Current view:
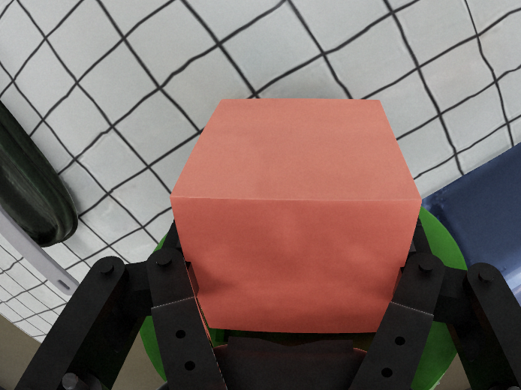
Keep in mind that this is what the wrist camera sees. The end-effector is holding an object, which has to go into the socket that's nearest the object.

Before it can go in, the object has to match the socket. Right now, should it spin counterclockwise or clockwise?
counterclockwise
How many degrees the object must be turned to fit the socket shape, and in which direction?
4° counterclockwise
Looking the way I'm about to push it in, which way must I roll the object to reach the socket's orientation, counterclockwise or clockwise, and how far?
Counterclockwise, 4°.
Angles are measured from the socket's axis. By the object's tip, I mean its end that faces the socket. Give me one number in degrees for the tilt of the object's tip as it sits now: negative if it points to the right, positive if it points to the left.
+3°
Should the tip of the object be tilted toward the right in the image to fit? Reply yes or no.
yes
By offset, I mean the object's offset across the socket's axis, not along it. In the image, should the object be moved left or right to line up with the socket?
Right
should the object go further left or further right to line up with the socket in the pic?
further right
